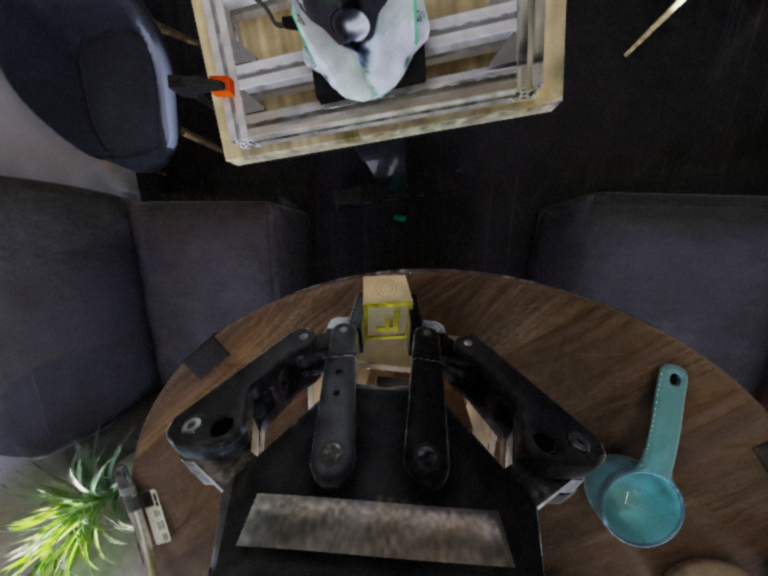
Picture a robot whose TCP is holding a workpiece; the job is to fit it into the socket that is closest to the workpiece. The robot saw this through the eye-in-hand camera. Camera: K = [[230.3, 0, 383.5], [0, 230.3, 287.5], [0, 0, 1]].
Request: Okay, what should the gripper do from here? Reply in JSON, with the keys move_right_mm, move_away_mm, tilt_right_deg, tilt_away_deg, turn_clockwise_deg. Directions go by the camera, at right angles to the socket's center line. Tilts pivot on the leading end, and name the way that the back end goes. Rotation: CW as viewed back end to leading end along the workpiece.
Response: {"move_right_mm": 9.3, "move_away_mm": 5.0, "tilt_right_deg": 0, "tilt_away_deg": 23, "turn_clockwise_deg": 12}

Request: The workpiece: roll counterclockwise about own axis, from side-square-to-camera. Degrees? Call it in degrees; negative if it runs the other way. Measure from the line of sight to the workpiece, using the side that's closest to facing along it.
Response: 4.9
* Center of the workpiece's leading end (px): x=384, y=322
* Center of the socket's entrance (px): x=394, y=390
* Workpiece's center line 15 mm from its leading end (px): x=384, y=305
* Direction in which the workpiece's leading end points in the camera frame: [0.00, 0.82, 0.57]
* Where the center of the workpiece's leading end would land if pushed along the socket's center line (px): x=382, y=394
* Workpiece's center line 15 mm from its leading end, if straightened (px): x=385, y=301
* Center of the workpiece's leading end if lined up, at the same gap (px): x=398, y=320
